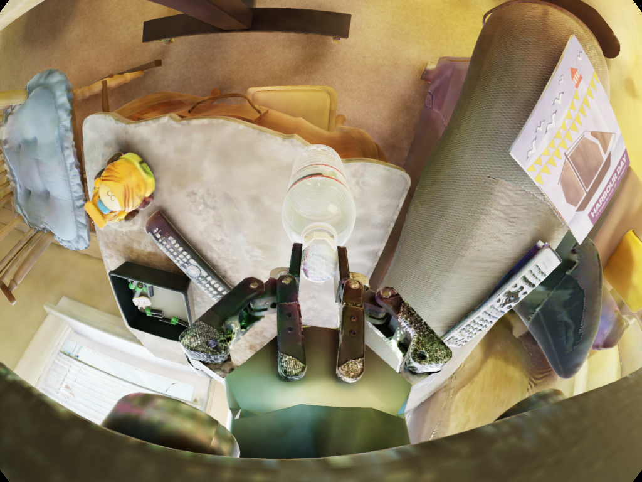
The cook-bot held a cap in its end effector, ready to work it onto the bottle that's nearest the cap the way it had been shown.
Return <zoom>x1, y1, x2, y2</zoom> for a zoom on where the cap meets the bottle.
<zoom>270, 200, 370, 300</zoom>
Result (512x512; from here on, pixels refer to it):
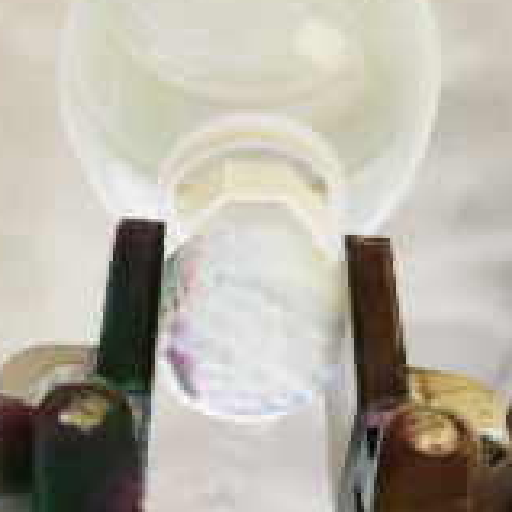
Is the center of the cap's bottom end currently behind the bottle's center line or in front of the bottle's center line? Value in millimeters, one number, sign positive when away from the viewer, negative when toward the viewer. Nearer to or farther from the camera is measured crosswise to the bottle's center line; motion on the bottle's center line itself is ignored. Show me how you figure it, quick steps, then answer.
Leading end at (247, 303), bottle at (252, 254)
Gap along the axis ≈ 3.5 mm
Pushed straight on, it lands at (247, 288)
Its miss has a component of 34.0 px away from the viewer
Scale that way ≈ 5.78 px/mm
Offset = 34.0 / 5.78 = 5.9 mm
Answer: +5.9
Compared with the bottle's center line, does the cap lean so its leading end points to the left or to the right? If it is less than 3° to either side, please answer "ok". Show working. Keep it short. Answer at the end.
Leading end at (247, 303)
10 mm back along its center line: (247, 348)
If it were straight, that would be at (247, 349)
The difference has a component of 0.1 px to the left
At about 7.54 px/mm, that's 0.1 / 7.54 = 0.0 mm
Its back end leans asin(0.0 / 10) = 0° that way
Answer: ok
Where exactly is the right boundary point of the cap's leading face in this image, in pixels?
(344, 302)
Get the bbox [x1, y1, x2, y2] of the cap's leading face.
[150, 222, 344, 377]
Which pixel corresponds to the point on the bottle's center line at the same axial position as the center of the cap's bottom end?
(252, 269)
